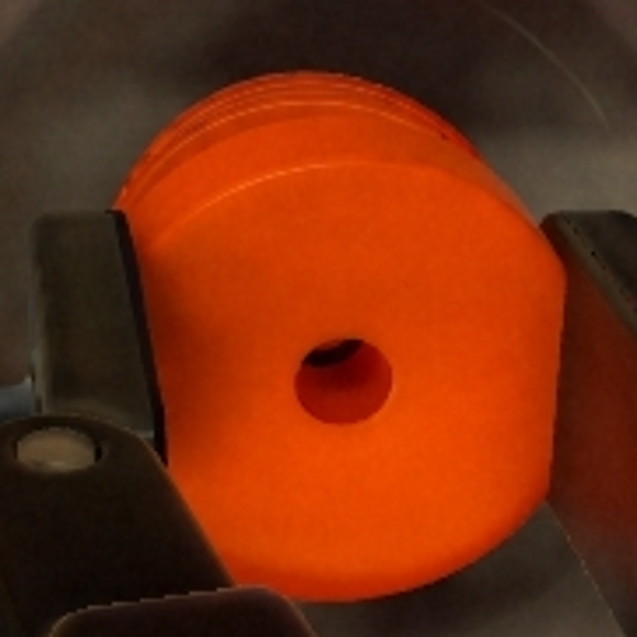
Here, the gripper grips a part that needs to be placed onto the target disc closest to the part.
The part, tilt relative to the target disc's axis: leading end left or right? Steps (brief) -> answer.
Leading end at (319, 331)
10 mm back along its center line: (341, 390)
If it were straight, that would be at (323, 350)
The difference has a component of 18.2 px right
At about 13.61 px/mm, that's 18.2 / 13.61 = 1.3 mm
Its tail end leans asin(1.3 / 10) = 7° that way, so its leading end points left
Answer: left
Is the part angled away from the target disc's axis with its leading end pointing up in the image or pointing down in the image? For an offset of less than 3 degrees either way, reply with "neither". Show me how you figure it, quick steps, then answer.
Leading end at (319, 331)
10 mm back along its center line: (341, 390)
If it were straight, that would be at (323, 350)
The difference has a component of 41.1 px down in the image
At about 13.27 px/mm, that's 41.1 / 13.27 = 3.1 mm
Its tail end leans asin(3.1 / 10) = 18° that way, so its leading end points up in the image
Answer: up
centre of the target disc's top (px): (313, 314)
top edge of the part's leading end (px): (333, 110)
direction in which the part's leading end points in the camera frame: [0.04, -0.32, 0.95]
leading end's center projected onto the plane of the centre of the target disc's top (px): (315, 314)
